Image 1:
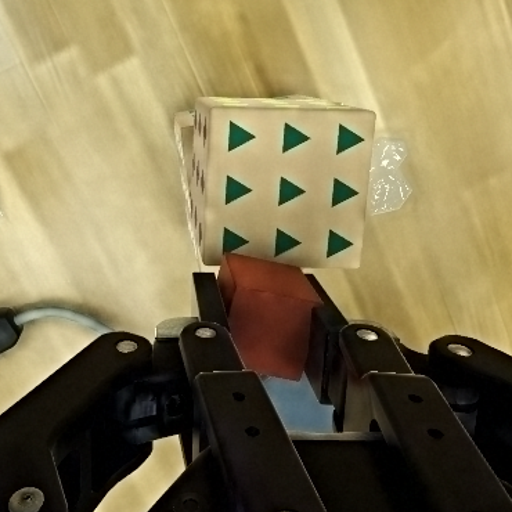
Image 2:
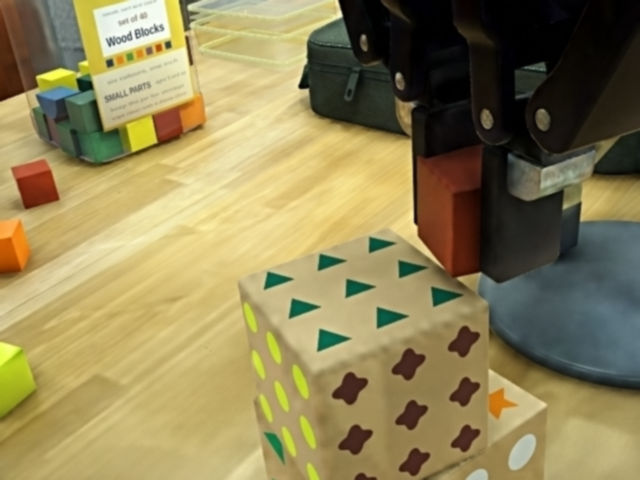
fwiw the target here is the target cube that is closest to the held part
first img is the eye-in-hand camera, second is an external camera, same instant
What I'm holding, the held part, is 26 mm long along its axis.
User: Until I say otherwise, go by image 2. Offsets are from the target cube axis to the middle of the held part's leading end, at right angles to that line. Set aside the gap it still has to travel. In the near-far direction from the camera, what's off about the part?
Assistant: It's too far from the camera.

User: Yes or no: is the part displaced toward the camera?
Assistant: No

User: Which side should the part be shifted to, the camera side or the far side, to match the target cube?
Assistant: The camera side, 7 mm.

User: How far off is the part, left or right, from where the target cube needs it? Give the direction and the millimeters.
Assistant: 34 mm right

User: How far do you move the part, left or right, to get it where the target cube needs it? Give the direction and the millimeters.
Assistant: 34 mm left

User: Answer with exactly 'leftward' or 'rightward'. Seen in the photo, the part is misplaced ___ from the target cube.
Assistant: rightward

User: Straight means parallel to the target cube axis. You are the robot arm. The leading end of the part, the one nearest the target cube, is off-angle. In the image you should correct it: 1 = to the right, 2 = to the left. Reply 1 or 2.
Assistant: 1

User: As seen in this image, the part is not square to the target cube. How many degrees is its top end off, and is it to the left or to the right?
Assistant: 2 degrees, to the right

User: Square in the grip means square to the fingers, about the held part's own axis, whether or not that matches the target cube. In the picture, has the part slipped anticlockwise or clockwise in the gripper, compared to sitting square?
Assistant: clockwise

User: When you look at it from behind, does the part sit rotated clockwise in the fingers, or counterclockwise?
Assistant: clockwise

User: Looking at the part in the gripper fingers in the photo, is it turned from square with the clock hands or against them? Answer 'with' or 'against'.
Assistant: with

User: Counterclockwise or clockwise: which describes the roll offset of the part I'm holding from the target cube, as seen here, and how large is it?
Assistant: Clockwise, 11°.

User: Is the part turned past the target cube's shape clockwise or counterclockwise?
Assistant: clockwise

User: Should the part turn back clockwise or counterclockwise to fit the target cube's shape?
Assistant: counterclockwise
